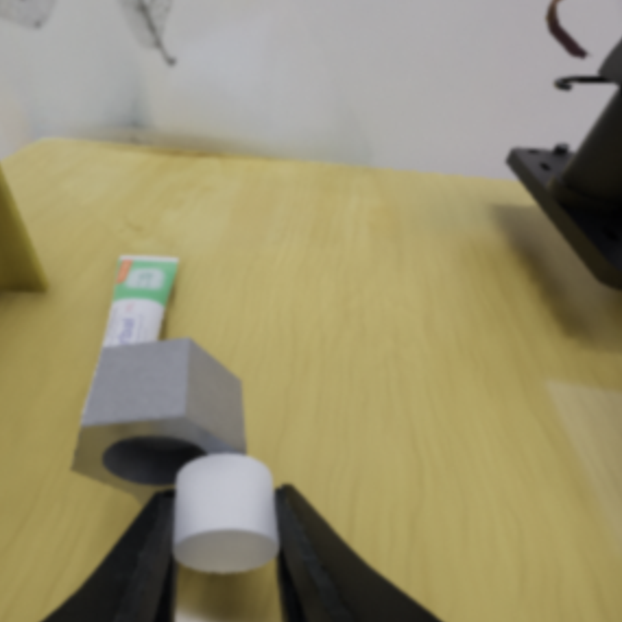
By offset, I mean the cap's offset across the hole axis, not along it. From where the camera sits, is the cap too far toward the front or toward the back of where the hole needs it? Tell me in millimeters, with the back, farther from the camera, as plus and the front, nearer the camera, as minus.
+6.7 mm
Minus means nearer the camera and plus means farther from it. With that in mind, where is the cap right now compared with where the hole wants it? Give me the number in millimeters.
+6.7 mm
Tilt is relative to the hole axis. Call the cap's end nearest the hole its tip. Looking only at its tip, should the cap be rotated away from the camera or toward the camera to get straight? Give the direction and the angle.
Toward the camera, 7°
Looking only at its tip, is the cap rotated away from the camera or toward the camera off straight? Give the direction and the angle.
Away from the camera, 7°
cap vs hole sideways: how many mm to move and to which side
17.4 mm, left
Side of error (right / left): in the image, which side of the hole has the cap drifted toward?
Right
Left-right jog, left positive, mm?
17.4 mm
